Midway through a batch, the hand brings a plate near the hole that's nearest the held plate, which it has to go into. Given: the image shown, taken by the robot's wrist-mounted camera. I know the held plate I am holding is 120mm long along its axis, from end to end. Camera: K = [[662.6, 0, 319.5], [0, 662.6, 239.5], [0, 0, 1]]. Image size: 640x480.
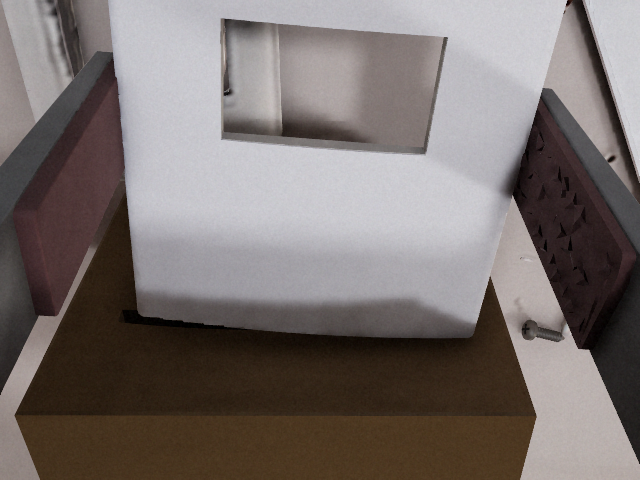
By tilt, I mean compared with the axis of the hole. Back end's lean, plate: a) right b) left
a

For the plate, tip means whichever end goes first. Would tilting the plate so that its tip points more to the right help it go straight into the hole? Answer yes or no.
yes

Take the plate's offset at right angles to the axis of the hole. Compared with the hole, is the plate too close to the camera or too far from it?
Too close

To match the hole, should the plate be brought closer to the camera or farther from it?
Farther
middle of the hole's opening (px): (280, 319)
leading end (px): (306, 326)
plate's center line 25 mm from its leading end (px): (314, 239)
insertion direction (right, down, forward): [0.01, 0.82, 0.57]
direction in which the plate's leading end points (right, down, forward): [-0.08, 0.83, 0.56]
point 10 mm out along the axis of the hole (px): (278, 288)
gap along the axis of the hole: 4 mm
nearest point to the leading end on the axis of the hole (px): (279, 308)
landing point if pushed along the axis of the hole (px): (307, 337)
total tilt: 5 degrees
